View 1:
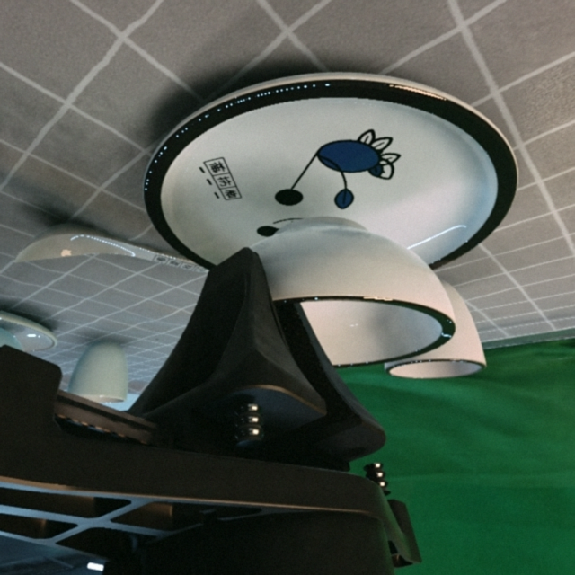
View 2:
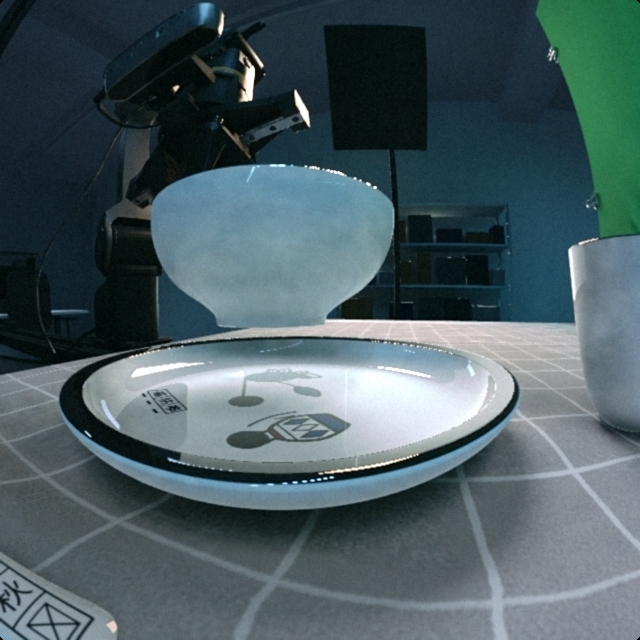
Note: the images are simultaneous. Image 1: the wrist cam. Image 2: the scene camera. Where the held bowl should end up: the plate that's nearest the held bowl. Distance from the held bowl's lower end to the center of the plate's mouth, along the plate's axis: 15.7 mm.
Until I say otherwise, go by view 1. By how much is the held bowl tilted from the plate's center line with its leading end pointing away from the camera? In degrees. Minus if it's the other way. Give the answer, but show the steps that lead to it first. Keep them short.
If it were straight, the held bowl would be seen about 61° from end-on
It's seen about 61° from end-on
Its tail end leans 61 - 61 = 0°
Answer: 0
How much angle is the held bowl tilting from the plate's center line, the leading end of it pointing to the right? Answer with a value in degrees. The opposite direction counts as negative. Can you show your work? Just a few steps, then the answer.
Leading end at (320, 242)
50 mm back along its center line: (324, 337)
If it were straight, that would be at (322, 337)
The difference has a component of 2.5 px to the right
At about 2.17 px/mm, that's 2.5 / 2.17 = 1.2 mm
Its tail end leans asin(1.2 / 50) = 1° that way, so its leading end points to the left
Answer: -1
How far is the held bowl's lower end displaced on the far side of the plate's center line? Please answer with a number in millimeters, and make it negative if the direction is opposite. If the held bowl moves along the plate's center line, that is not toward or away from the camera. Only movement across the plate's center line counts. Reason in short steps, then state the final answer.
View 1: leading end at (320, 242), plate at (322, 227)
View 2: leading end at (270, 324), plate at (286, 361)
Let g be the gap along the axis, d the offset away from view 1's camera, and s the offset to the right in view 1
s ≈ -0.9 mm
In view 1 it looks 7.6 mm out along the axis: 0.86 g + 0.51 d = 7.6
In view 2 it looks 17.2 mm out along the axis: 0.98 g - 0.17 d + 0.11 s = 17.2
Solving: g = 15.7 mm, d = -11.5 mm
Answer: -11.5
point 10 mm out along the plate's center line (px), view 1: (322, 243)
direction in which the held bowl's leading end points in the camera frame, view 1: [-0.01, -0.92, 0.40]
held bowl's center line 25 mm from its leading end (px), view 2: (271, 271)
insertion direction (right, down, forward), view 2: [0.00, 1.00, 0.07]
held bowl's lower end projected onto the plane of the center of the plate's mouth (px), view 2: (271, 357)
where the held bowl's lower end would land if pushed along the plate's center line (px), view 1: (320, 216)
